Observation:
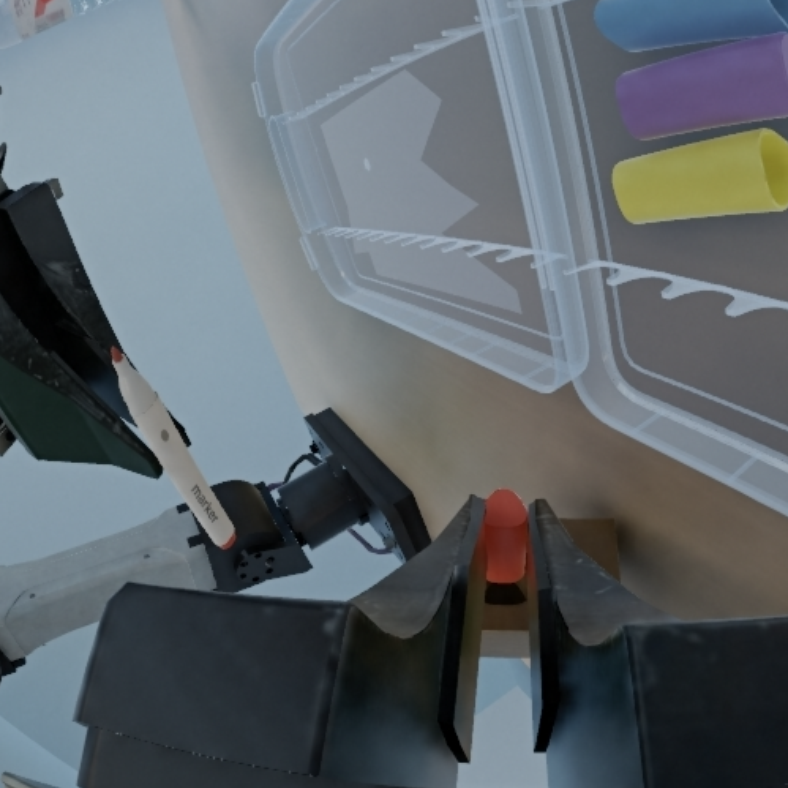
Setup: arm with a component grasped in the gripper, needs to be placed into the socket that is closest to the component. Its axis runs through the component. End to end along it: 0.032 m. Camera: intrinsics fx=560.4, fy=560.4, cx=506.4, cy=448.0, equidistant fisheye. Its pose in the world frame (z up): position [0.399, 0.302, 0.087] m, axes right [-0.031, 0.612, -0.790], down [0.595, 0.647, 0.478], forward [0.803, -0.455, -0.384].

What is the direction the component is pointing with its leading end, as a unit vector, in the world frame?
[1.00, 0.03, 0.00]
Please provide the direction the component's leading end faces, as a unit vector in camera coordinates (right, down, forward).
[-0.01, 0.62, 0.79]
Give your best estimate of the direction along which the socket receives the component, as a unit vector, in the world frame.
[1.00, 0.04, 0.00]
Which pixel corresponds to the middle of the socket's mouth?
[503, 581]
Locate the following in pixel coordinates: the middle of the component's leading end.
[502, 566]
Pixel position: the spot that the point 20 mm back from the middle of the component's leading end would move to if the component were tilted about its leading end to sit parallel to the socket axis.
[502, 532]
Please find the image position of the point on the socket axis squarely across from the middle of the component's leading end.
[503, 572]
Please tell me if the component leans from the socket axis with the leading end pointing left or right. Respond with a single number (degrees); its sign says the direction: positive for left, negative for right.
0
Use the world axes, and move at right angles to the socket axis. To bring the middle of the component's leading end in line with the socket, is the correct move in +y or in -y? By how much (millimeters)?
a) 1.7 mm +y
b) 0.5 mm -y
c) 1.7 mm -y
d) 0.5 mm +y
a
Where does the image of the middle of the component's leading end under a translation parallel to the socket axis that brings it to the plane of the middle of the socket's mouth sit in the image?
[503, 575]
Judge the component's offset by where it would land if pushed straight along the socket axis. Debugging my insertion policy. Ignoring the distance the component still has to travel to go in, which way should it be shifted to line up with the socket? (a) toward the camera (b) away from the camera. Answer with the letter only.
a
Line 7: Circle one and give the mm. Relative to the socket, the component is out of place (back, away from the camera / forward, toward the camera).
Back, away from the camera, 2.1 mm
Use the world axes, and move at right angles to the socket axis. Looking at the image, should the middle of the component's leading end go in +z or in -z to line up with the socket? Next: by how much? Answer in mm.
1.2 mm +z
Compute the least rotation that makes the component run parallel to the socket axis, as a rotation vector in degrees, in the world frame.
[0, 0, 1]
